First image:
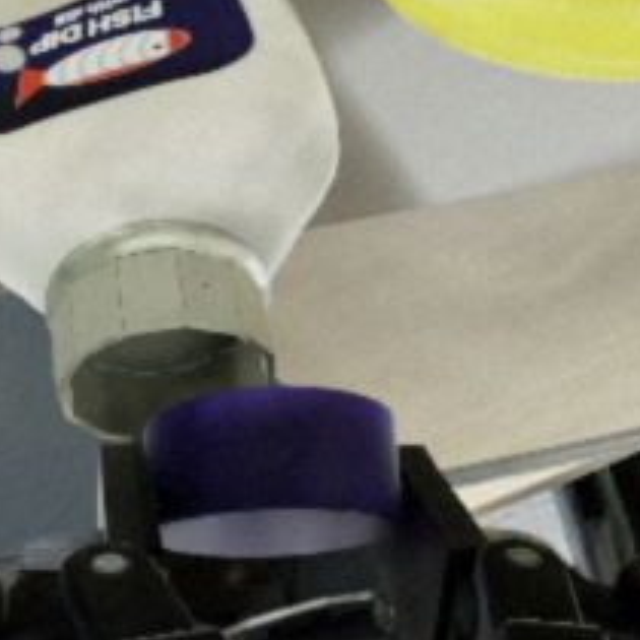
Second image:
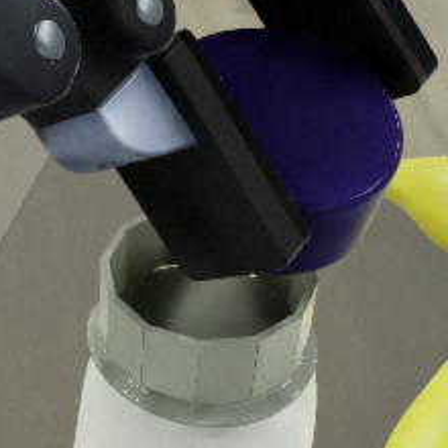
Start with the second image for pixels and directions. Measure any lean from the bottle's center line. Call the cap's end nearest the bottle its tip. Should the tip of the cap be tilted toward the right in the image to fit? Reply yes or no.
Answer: yes
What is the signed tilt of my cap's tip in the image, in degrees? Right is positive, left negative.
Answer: -11.4°
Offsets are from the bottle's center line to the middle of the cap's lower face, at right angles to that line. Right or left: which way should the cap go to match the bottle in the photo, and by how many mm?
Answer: Left, 5.4 mm
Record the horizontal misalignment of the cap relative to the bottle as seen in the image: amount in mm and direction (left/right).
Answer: 5.4 mm right
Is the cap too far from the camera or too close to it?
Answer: Too far from the camera, by 14.1 mm.
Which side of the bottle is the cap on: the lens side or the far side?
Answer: the far side
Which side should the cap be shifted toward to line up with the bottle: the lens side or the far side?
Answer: the lens side
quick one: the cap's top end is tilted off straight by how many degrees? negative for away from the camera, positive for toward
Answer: +9.5°
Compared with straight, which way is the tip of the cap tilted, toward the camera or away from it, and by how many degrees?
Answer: Away from the camera, 9.5°
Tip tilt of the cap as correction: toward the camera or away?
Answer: As correction, the tip should be tilted 9.5° toward the camera.
